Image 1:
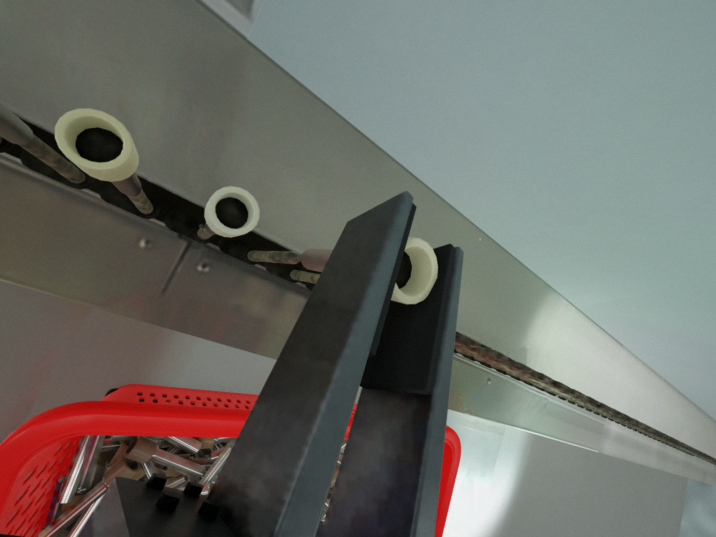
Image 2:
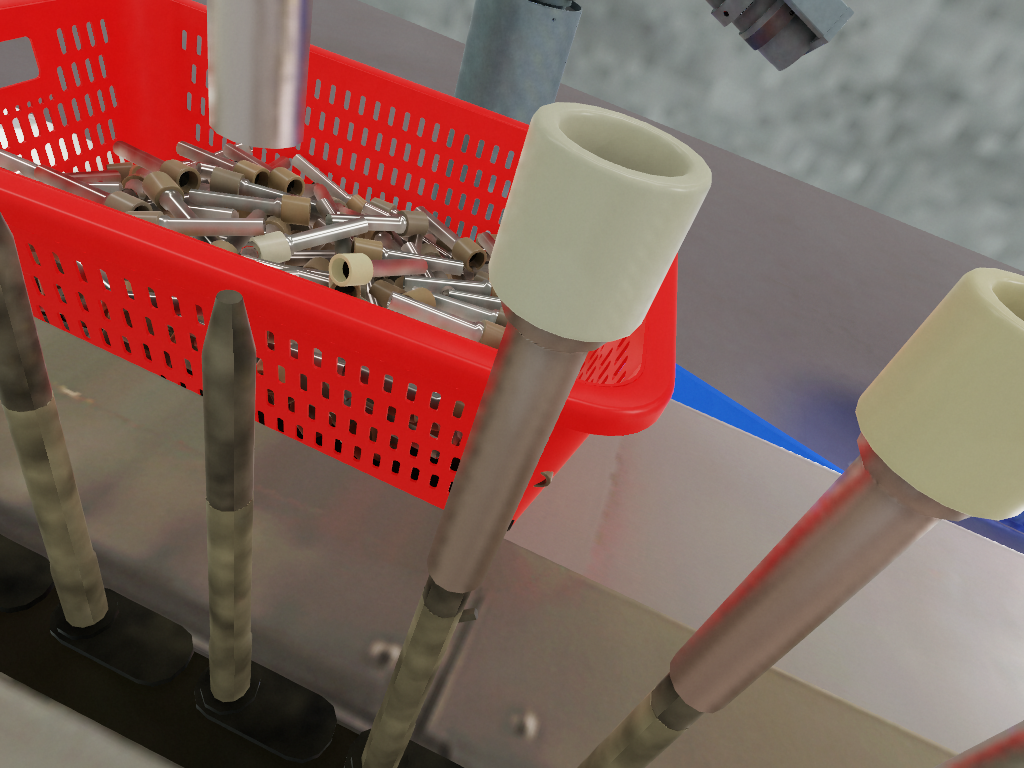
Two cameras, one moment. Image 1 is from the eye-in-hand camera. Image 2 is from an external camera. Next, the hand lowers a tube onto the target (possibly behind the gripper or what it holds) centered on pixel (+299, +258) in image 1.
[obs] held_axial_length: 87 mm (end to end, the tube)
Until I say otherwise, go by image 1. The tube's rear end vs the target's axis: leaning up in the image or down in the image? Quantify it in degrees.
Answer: 1° down
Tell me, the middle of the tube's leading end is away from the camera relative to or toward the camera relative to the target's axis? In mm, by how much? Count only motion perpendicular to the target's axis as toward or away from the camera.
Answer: 4 mm toward
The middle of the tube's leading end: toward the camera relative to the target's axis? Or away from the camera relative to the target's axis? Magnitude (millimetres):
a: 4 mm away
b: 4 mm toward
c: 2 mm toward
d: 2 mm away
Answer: b
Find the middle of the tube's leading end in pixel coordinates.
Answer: (311, 259)
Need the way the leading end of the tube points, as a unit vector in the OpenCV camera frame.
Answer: [-0.52, -0.07, 0.85]
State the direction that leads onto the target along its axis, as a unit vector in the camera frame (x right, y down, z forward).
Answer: [-0.51, -0.05, 0.86]
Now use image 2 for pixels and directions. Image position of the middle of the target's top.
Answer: (229, 296)
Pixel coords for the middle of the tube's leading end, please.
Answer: (257, 129)
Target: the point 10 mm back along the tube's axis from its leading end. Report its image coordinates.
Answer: (259, 52)
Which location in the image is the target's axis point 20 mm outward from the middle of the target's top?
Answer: (228, 184)
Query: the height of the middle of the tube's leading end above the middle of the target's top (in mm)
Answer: 29
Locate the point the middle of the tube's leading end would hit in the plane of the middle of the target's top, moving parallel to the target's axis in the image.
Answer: (253, 300)
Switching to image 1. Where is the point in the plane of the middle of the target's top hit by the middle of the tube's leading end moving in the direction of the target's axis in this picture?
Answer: (294, 258)
